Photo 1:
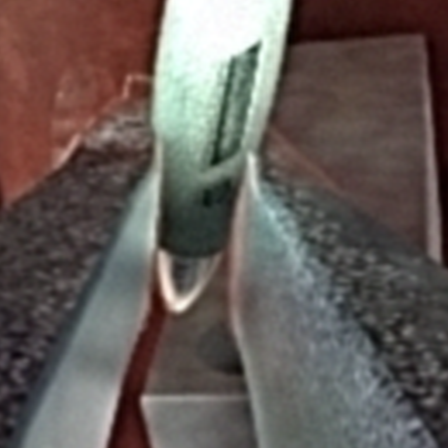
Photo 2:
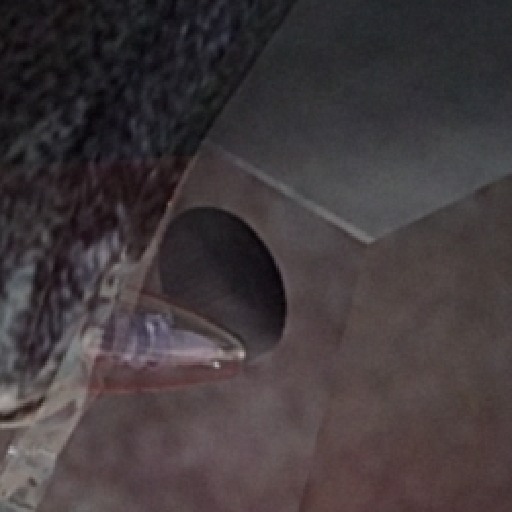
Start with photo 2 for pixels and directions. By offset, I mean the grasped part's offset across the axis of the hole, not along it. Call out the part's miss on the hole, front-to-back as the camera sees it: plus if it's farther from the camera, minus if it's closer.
-5.5 mm
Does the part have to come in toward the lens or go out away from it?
out
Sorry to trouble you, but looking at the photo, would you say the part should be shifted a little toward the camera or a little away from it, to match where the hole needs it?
away
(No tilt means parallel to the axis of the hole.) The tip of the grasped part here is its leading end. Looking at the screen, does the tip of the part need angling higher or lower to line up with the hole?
Higher
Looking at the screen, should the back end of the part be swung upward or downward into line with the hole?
downward
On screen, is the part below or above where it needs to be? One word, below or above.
below
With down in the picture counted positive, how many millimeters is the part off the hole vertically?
4.7 mm
